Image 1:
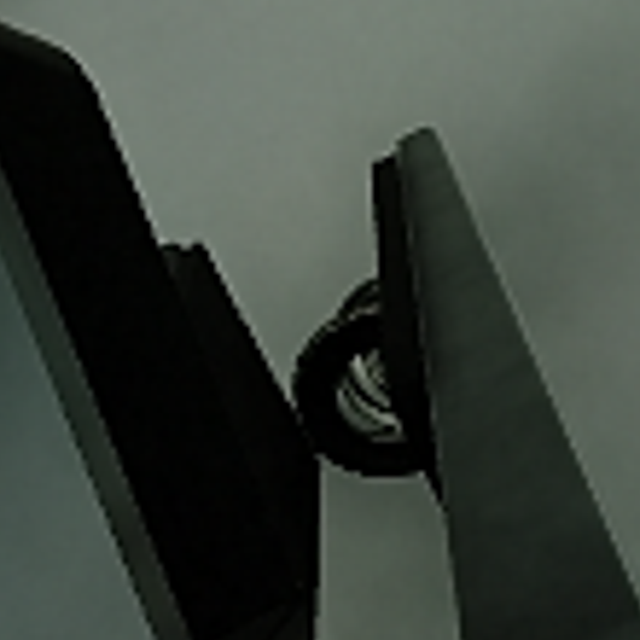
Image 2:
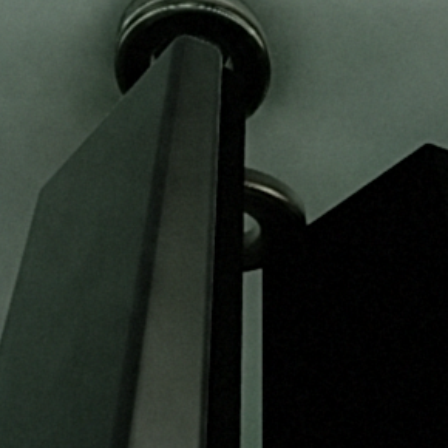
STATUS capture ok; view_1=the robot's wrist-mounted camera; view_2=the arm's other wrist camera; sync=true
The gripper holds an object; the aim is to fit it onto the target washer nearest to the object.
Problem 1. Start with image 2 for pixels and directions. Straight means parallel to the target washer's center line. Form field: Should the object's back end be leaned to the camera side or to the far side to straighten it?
The back end should be leaned 20° to the camera side.
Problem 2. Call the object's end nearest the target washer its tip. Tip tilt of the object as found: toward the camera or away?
As found, the tip is tilted 20° toward the camera.
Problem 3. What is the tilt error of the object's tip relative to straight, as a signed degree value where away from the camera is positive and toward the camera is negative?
-20°
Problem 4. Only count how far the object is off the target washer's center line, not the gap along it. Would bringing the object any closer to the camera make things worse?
No
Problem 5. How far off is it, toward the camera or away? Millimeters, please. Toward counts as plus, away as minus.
-1.8 mm
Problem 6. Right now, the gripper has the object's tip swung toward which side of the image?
Left
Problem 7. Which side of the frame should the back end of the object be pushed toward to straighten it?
Left
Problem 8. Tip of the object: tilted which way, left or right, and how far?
6° to the left
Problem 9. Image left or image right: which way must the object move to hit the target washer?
Image left
